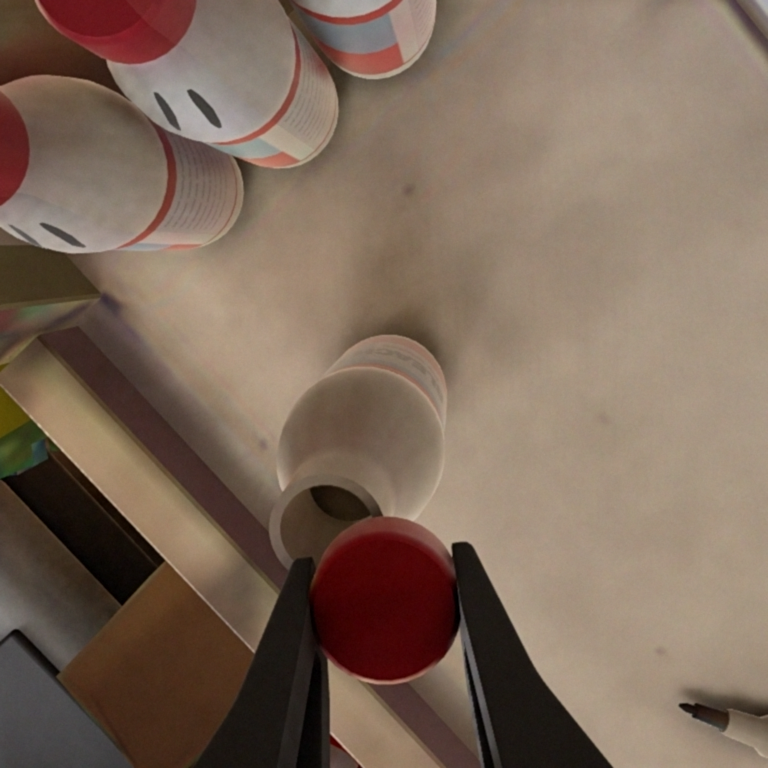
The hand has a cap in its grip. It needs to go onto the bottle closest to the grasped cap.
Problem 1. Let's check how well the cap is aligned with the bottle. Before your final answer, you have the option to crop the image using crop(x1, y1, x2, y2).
crop(170, 358, 580, 768)
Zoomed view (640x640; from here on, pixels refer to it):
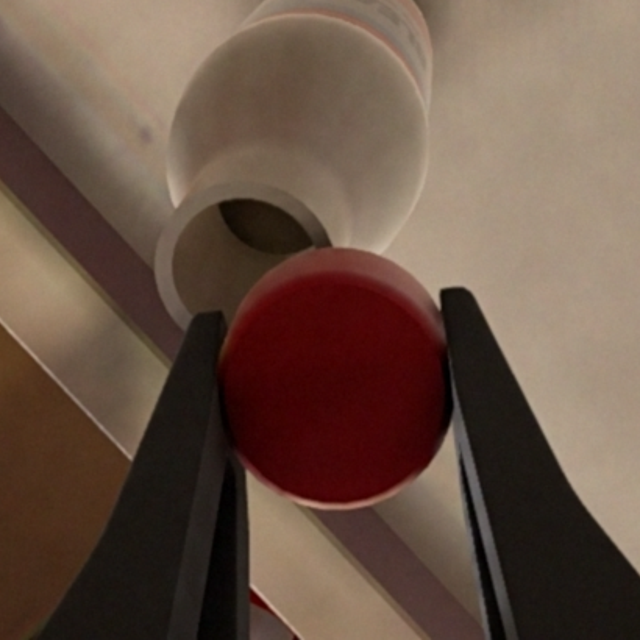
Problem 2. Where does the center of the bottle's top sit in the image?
[245, 269]
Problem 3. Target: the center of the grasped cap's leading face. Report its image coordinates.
[338, 358]
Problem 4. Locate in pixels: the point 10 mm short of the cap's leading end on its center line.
[335, 382]
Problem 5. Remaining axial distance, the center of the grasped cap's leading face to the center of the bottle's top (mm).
4.5 mm
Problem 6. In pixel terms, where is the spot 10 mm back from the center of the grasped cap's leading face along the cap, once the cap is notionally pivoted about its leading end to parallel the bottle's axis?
[331, 397]
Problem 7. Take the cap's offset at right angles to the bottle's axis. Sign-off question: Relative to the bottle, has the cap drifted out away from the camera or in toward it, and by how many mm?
Out away from the camera, 4.9 mm
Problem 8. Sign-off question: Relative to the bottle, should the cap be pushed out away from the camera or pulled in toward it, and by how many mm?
In toward the camera, 4.9 mm
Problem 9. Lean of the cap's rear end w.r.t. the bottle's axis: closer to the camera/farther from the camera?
closer
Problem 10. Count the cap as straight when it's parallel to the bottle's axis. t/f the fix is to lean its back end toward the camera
false
